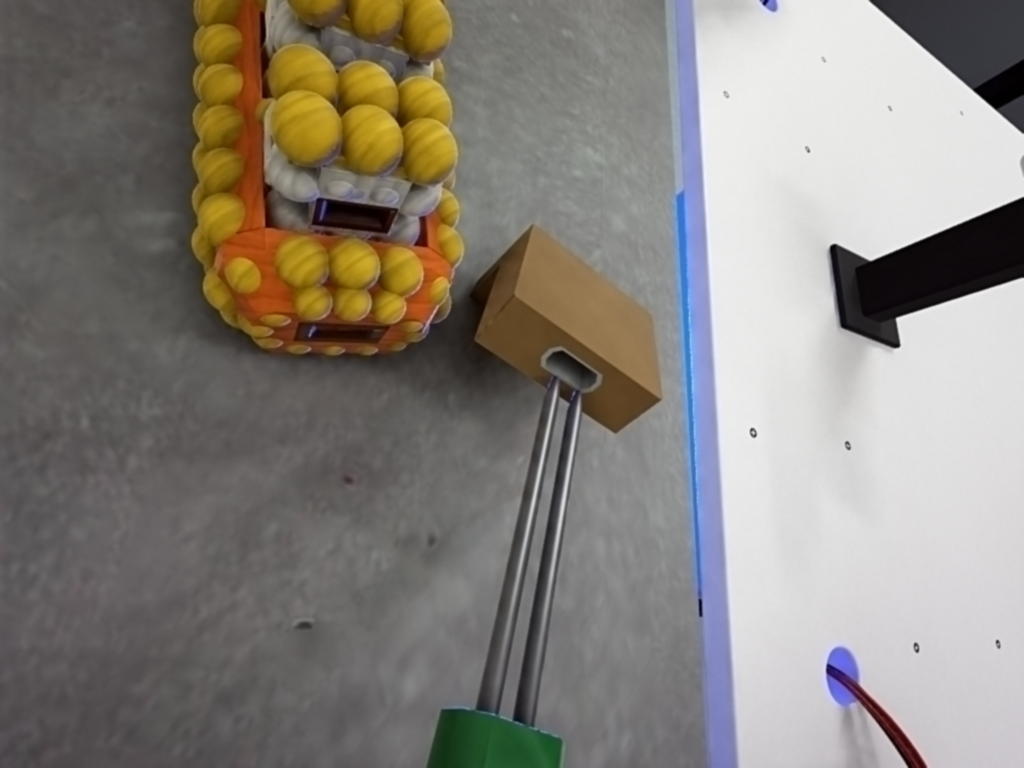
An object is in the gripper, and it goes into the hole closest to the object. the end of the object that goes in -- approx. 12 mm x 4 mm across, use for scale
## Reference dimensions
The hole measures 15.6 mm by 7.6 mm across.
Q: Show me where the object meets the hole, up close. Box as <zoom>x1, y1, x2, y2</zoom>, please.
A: <zoom>440, 310, 680, 550</zoom>
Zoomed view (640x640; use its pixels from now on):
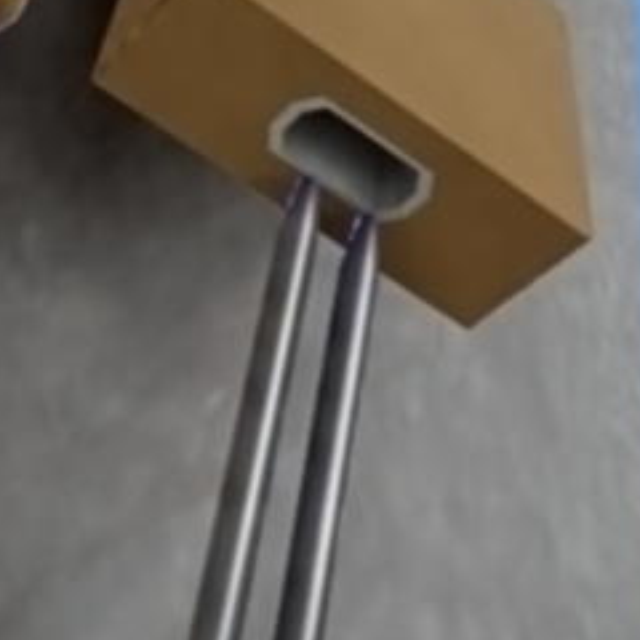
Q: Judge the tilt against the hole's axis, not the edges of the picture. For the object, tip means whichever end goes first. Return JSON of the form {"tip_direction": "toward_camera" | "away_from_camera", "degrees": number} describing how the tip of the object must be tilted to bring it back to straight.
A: {"tip_direction": "away_from_camera", "degrees": 9}
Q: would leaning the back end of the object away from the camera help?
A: no
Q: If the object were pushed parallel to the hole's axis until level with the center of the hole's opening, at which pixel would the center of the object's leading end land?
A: (340, 191)
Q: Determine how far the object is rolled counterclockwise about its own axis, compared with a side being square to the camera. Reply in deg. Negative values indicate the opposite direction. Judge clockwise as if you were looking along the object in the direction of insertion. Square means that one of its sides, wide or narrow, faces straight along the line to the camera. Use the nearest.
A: -31
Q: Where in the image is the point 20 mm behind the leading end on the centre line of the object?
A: (310, 352)
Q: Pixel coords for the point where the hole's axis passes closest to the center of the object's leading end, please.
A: (350, 168)
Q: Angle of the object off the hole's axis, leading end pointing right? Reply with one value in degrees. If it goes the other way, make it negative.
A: 4
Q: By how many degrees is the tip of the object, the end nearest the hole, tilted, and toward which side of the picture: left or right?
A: 4° to the right
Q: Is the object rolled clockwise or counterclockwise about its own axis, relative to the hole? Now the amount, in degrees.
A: 1° counterclockwise
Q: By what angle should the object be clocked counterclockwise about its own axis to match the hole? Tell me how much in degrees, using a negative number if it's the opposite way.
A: -1
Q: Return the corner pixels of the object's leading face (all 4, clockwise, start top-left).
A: (294, 179), (307, 169), (383, 217), (370, 226)
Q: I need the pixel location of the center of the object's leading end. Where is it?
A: (339, 198)
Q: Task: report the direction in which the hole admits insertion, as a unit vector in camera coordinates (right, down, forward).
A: [0.14, -0.63, 0.76]
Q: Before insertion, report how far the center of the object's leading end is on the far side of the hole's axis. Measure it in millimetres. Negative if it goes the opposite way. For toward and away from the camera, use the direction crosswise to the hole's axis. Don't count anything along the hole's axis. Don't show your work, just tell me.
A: 4.1
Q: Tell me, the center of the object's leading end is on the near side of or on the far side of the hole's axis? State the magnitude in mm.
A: 4.1 mm to the far side
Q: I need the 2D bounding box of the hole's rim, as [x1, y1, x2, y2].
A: [281, 108, 419, 211]
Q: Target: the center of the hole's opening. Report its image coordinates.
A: (350, 161)
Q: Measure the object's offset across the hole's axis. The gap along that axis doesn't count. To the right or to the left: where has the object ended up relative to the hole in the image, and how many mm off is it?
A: To the left, 0.8 mm
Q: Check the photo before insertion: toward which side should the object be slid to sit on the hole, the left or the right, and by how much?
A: The right, 0.8 mm
